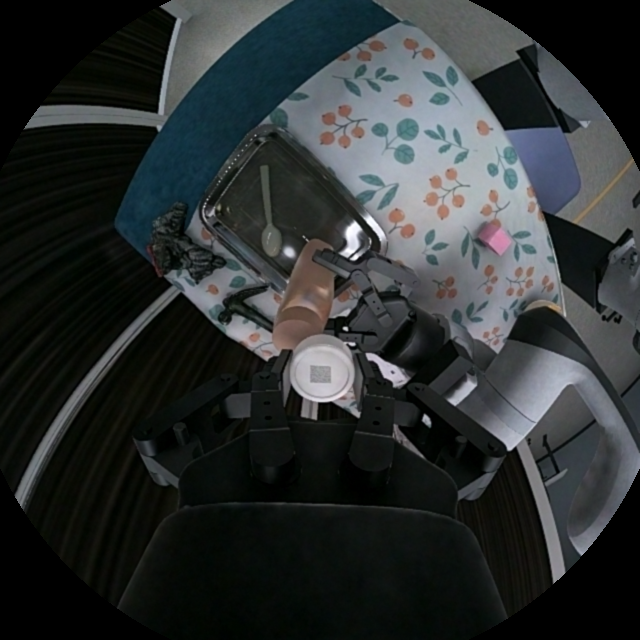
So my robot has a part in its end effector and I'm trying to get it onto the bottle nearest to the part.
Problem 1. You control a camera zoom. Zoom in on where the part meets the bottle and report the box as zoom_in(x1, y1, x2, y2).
zoom_in(260, 270, 430, 440)
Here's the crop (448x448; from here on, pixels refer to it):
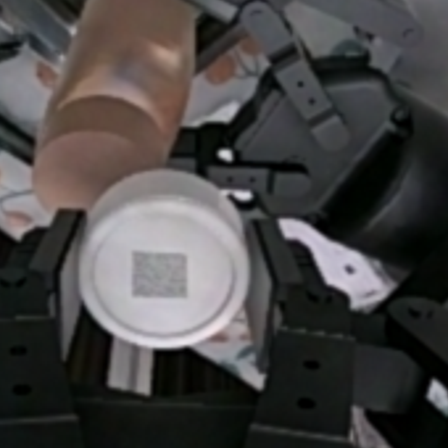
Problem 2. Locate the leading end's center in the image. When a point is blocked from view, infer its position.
[164, 245]
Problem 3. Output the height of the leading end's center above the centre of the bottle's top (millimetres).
17.0
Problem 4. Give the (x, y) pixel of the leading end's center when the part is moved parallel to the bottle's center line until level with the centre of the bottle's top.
[166, 202]
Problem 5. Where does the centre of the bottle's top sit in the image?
[96, 186]
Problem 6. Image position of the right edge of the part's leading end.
[243, 254]
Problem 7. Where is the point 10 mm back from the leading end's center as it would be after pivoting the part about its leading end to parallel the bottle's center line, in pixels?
[162, 273]
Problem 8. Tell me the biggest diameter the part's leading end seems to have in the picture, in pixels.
160
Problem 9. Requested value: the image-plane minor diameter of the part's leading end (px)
143
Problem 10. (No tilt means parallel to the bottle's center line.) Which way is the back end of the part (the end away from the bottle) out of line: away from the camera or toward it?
Toward it
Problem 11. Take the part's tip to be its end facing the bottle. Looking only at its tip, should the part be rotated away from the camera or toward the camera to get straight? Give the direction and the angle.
Toward the camera, 19°
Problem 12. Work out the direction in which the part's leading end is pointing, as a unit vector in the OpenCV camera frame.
[0.02, -0.26, 0.96]
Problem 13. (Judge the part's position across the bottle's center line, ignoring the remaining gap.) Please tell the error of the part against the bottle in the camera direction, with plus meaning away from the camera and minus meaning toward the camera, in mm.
+2.3 mm
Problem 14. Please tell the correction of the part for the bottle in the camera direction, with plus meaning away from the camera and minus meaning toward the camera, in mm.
-2.3 mm
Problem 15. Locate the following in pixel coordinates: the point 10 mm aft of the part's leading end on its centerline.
[163, 262]
